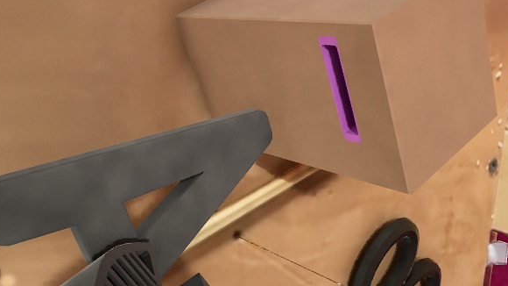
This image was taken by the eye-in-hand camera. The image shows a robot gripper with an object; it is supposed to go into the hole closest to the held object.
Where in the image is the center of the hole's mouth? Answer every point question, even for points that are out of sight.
(340, 91)

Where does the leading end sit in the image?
(264, 122)

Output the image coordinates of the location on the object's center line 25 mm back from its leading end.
(177, 183)

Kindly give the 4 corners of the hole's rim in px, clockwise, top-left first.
(321, 44), (336, 45), (358, 135), (343, 132)

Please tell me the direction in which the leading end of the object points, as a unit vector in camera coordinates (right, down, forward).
[0.65, -0.46, 0.60]

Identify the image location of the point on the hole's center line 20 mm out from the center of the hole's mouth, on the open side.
(280, 133)

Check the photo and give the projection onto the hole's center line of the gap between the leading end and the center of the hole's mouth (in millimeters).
21.1

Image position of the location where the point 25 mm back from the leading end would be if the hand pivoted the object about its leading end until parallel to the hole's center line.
(172, 185)

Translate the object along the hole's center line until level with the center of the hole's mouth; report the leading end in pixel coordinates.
(329, 79)

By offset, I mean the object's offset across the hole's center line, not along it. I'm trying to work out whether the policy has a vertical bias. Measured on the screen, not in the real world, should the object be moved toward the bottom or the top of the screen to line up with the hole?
Bottom

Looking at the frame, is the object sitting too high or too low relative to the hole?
Too high

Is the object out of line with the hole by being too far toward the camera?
No

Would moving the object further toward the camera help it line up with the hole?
Yes

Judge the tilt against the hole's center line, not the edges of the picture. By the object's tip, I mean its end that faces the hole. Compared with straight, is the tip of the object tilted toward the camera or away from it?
The tip is tilted 5° away from the camera.

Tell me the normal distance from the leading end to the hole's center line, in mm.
3.8
